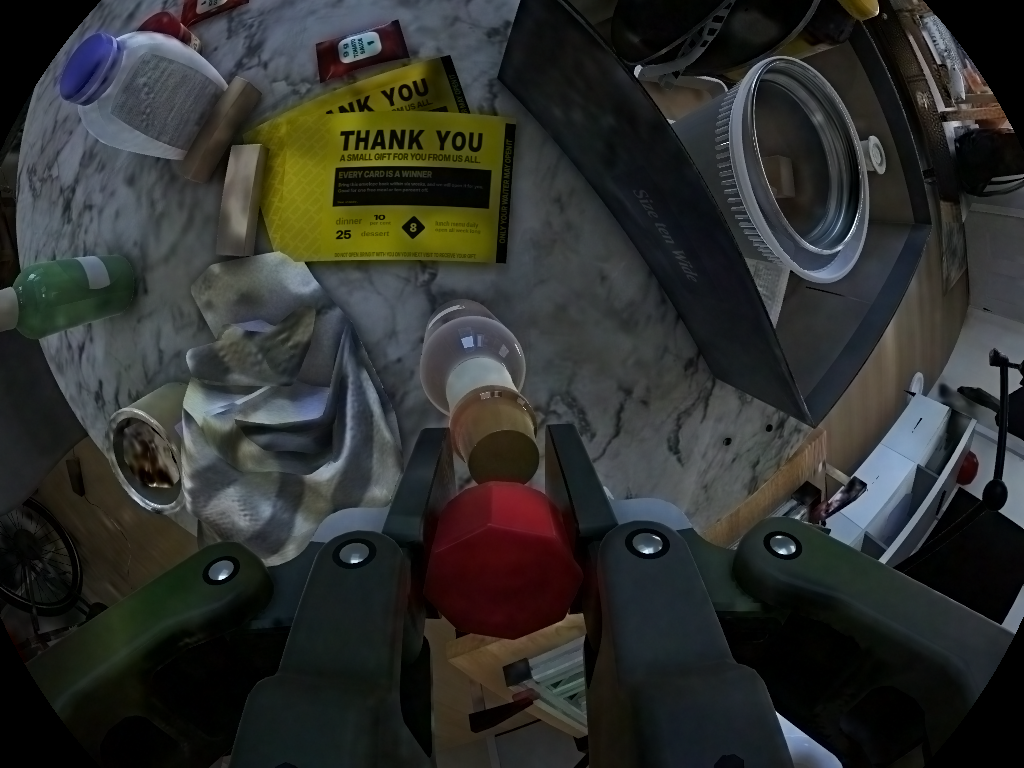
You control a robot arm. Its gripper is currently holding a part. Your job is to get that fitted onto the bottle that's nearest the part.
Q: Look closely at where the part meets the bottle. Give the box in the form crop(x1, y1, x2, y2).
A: crop(380, 290, 690, 600)
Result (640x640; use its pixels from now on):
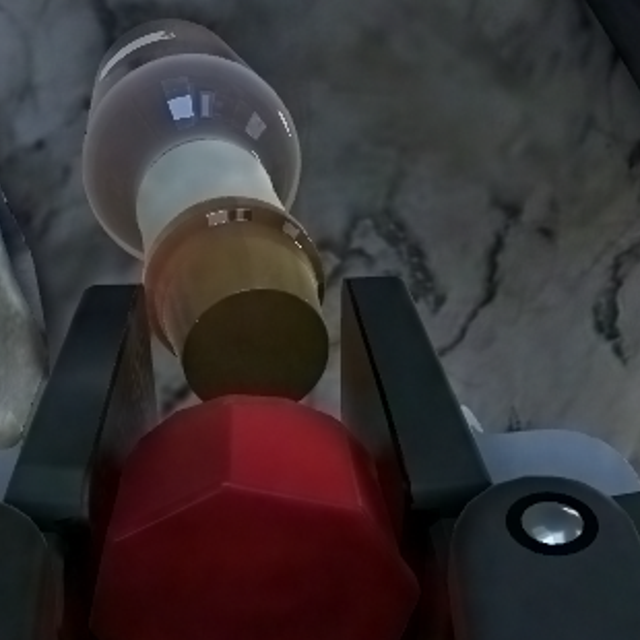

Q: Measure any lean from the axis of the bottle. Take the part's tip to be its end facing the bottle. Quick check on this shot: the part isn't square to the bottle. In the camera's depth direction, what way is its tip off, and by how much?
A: Away from the camera, 9°

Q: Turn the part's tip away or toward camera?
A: toward

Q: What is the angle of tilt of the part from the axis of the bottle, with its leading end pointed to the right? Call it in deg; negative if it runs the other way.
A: 7

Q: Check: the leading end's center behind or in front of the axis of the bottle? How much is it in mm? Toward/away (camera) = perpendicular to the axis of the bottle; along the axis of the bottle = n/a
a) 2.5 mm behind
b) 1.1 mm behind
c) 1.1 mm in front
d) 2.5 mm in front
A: d

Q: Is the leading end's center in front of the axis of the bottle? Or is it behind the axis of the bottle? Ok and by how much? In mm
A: 2.5 mm in front
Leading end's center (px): [250, 513]
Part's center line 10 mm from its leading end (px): [251, 583]
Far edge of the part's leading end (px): [281, 610]
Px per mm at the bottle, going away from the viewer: 7.1
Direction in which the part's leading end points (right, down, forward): [-0.03, -0.19, 0.98]
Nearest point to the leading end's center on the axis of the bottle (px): [313, 515]
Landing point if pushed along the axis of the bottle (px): [210, 351]
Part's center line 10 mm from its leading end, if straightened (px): [272, 593]
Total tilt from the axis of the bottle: 11°
